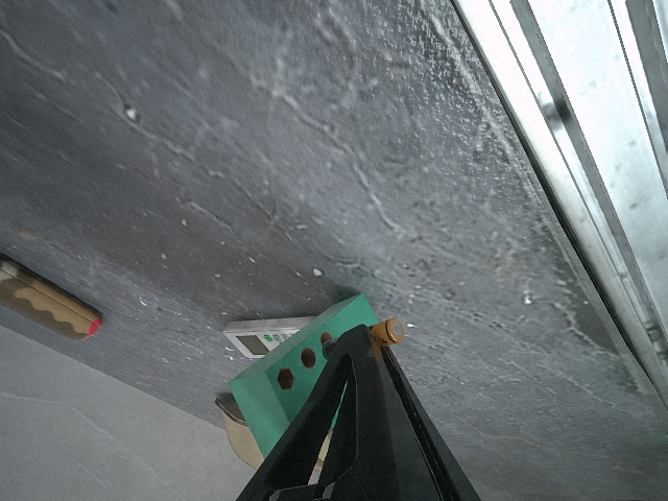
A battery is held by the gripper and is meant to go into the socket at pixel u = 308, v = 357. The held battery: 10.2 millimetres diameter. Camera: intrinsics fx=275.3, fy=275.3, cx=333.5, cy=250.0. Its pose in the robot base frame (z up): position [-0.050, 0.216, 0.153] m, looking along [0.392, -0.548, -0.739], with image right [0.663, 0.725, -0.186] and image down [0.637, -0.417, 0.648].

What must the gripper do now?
Tilt the battery's back end 5° farther from the camera, pivoting on its leading end. Move the battery 7.1 mm farther from the camera. Then push it straight in.
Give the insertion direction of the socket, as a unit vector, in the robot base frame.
[0.00, -1.00, 0.00]
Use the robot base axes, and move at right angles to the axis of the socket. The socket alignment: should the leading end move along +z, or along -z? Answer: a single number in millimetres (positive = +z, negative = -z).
-4.2
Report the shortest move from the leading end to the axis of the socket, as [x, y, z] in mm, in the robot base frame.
[5.7, 0.0, -4.2]
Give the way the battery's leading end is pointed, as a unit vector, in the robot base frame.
[0.07, -1.00, -0.05]
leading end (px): (328, 351)
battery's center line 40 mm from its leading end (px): (390, 331)
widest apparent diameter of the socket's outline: 20 px
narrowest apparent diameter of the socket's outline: 14 px
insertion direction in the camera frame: [-0.72, 0.42, 0.55]
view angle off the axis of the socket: 44°
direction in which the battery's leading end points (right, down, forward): [-0.67, 0.43, 0.61]
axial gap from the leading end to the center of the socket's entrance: 22.8 mm
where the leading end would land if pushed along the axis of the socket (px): (299, 360)
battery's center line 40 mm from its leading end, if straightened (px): (394, 331)
